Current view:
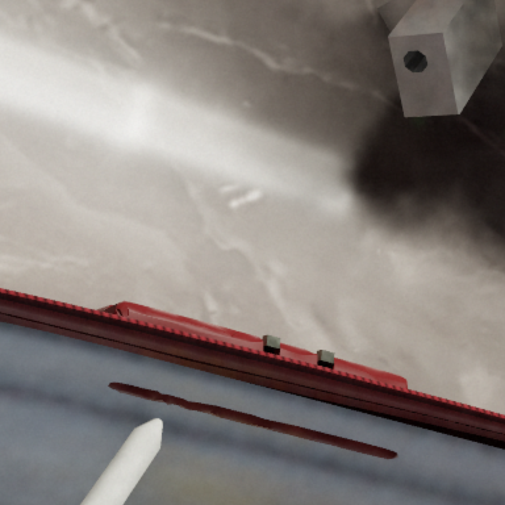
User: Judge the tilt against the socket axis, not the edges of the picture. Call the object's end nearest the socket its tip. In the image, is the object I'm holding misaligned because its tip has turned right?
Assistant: No
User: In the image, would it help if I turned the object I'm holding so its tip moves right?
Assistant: Yes
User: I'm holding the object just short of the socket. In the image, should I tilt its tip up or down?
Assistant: Up
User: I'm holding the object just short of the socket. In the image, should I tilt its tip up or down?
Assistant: Up
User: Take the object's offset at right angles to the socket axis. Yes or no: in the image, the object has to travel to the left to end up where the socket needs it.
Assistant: Yes
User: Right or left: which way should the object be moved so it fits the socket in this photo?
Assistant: left
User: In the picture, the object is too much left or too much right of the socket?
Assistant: Too much right
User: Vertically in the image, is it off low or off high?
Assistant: High
